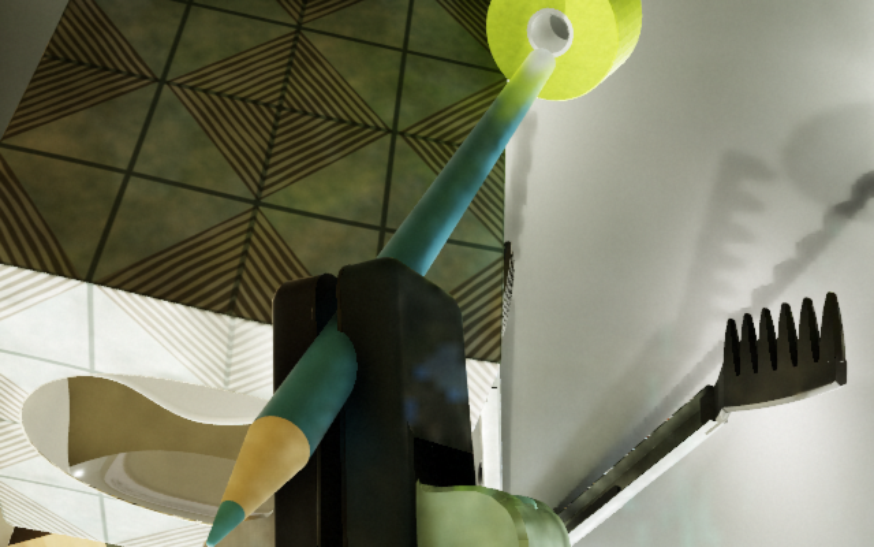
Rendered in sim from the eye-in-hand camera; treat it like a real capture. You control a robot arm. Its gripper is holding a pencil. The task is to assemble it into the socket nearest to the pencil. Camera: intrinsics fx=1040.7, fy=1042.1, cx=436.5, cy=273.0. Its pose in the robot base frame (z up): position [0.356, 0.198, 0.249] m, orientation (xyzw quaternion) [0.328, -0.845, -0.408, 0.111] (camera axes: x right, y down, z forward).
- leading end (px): (541,61)
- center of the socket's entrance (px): (549,32)
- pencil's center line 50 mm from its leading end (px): (497,125)
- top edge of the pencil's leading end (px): (542,47)
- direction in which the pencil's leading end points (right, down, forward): [0.26, -0.42, 0.87]
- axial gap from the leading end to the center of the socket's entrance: 5 mm
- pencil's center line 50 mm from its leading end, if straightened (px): (446,130)
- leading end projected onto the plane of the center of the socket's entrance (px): (550,55)

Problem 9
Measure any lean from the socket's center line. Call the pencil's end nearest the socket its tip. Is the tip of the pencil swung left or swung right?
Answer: It's swung left.

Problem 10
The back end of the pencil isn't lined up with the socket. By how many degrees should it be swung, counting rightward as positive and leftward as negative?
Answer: -12.0°

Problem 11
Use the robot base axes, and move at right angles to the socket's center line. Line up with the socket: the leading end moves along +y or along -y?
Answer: -y

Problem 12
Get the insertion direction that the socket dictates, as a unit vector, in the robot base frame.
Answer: [-0.50, 0.00, -0.86]

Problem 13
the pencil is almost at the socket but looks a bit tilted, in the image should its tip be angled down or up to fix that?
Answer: its tip should be angled up.

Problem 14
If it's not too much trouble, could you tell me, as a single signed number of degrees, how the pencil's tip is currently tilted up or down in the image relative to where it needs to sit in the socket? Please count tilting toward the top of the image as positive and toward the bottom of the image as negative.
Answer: -2.7°

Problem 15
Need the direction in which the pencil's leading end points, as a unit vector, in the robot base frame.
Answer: [-0.40, 0.18, -0.90]

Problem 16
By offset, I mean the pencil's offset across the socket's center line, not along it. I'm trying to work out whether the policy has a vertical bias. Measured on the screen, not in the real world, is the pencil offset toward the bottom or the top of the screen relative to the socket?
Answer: Bottom

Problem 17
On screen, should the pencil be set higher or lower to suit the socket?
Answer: higher

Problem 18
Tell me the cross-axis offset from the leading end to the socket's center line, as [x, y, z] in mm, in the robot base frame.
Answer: [3.6, -3.5, -2.1]
